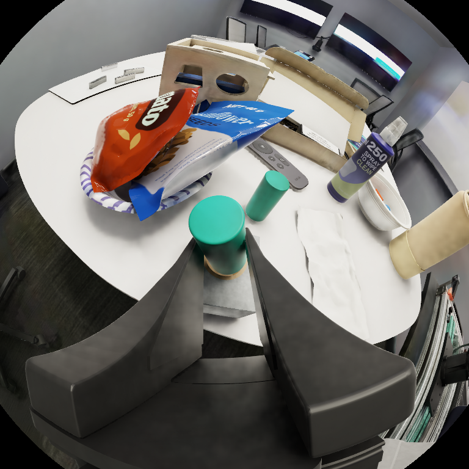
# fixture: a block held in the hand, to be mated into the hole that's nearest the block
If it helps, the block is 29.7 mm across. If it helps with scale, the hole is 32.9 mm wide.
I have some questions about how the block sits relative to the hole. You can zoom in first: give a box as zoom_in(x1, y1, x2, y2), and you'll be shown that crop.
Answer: zoom_in(170, 180, 300, 310)
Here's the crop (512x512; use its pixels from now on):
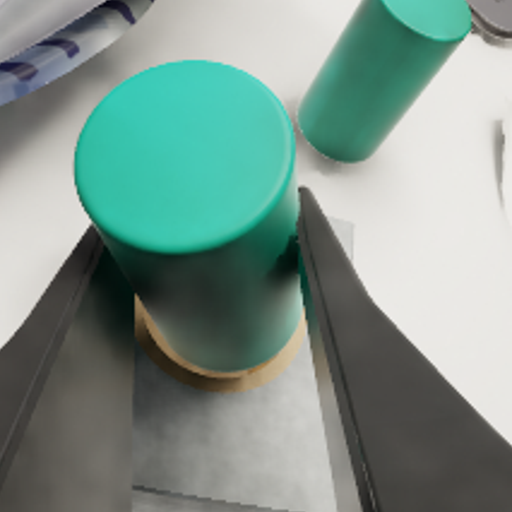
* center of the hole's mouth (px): [219, 303]
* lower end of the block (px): [229, 301]
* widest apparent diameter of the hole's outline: 157 px
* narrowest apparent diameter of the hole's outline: 138 px
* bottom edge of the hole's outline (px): [217, 378]
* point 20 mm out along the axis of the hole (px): [247, 261]
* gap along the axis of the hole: 8 mm
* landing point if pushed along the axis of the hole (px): [218, 315]
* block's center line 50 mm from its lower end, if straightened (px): [325, 167]
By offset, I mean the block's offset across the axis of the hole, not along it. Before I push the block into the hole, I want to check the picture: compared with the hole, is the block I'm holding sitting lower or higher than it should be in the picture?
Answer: lower
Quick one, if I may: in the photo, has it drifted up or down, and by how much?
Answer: Down, 3 mm
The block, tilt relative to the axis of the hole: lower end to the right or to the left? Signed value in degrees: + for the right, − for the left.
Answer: +22
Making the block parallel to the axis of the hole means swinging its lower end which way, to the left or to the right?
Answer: left
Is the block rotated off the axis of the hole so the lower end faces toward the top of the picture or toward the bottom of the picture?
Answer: up
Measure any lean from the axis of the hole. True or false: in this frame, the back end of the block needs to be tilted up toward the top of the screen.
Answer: True
